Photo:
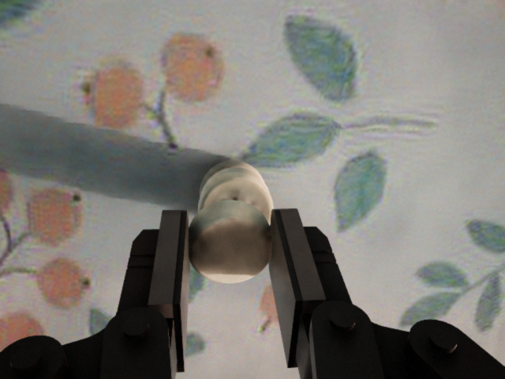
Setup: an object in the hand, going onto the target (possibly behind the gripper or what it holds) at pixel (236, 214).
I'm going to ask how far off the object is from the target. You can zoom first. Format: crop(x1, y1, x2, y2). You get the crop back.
crop(170, 170, 310, 310)
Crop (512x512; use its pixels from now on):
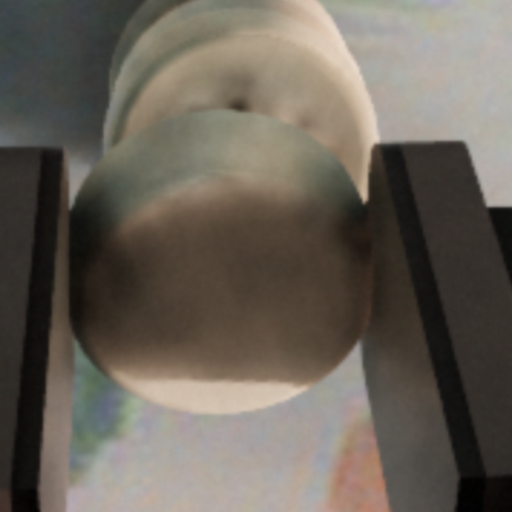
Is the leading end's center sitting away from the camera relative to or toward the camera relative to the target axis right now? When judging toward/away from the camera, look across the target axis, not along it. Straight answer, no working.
away
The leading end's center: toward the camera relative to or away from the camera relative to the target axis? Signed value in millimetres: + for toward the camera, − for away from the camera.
-2.0
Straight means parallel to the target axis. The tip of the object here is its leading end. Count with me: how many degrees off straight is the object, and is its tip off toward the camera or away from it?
18.7 degrees, toward the camera.
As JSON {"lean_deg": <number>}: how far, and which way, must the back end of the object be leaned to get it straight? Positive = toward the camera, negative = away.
{"lean_deg": 18.7}
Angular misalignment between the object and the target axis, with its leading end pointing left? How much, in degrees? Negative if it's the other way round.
1.7
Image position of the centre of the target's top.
(242, 161)
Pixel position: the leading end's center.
(216, 225)
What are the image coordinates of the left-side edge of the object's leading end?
(68, 235)
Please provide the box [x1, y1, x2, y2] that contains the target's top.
[107, 29, 376, 288]
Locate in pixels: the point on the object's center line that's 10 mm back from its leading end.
(222, 305)
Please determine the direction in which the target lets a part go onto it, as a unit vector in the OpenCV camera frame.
[-0.05, -0.23, 0.97]
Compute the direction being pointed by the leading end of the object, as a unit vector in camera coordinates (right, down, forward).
[-0.09, -0.53, 0.84]
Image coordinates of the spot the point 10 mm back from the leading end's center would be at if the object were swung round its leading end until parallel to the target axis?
(216, 268)
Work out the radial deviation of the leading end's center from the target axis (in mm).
3.1 mm
